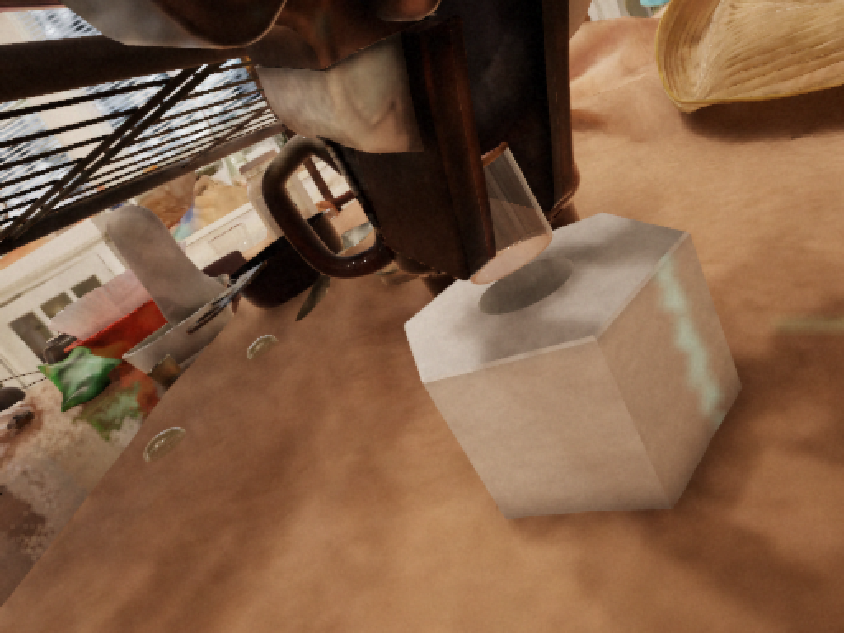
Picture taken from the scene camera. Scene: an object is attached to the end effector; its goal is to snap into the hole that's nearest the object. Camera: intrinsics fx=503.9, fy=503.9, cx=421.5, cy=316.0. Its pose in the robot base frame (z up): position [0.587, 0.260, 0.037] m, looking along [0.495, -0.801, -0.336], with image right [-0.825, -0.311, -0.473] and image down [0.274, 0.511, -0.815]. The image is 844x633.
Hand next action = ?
Swing the object's tail end 5 degrees right and 4 degrees to the near side, pivoting on its bottom. Then push it straight in.
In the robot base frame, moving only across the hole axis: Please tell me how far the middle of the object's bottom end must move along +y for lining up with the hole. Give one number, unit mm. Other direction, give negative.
0
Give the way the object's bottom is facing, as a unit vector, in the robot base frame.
[-0.11, 0.04, -0.99]
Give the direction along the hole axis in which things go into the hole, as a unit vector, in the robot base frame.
[0.00, 0.00, -1.00]
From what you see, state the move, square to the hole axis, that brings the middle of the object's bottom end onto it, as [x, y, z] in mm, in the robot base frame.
[0.0, 0.0, 0.0]
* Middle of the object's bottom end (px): (512,259)
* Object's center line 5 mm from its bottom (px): (498,237)
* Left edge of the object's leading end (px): (470,284)
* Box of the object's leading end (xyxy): [472, 232, 555, 286]
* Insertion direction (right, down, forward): [0.47, 0.81, 0.34]
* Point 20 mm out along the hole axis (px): (479,192)
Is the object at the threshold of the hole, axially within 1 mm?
No
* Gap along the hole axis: 6 mm
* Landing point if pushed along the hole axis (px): (524,284)
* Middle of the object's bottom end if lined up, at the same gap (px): (512,259)
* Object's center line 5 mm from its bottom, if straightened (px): (501,236)
